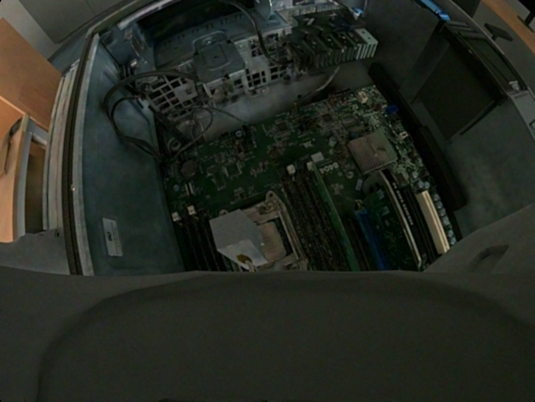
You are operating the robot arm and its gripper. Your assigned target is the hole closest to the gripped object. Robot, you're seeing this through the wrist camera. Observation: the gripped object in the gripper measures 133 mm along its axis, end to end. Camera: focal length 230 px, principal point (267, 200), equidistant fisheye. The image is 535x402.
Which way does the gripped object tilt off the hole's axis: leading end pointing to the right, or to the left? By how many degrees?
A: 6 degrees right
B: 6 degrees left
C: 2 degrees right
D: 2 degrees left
B
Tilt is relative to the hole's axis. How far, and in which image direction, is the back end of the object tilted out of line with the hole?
6° to the right
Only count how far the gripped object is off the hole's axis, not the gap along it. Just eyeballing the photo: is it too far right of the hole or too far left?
It's too far right.
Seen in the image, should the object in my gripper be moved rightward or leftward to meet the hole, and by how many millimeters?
Leftward, 3.0 mm
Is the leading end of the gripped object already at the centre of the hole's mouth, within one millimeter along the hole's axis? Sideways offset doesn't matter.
no
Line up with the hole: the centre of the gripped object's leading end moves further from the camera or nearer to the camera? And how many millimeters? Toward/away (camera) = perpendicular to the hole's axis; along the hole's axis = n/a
Hard to tell from this view: probably between 11.0 mm further and 24.0 mm further. A closer look or another angle would help.
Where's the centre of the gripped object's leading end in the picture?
(251, 264)
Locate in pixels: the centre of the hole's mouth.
(245, 260)
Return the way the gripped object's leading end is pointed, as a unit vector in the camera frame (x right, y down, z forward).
[-0.42, -0.81, 0.40]
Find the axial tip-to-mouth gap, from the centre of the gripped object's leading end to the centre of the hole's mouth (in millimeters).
7.0 mm
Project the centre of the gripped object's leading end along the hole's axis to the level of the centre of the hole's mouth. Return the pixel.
(248, 254)
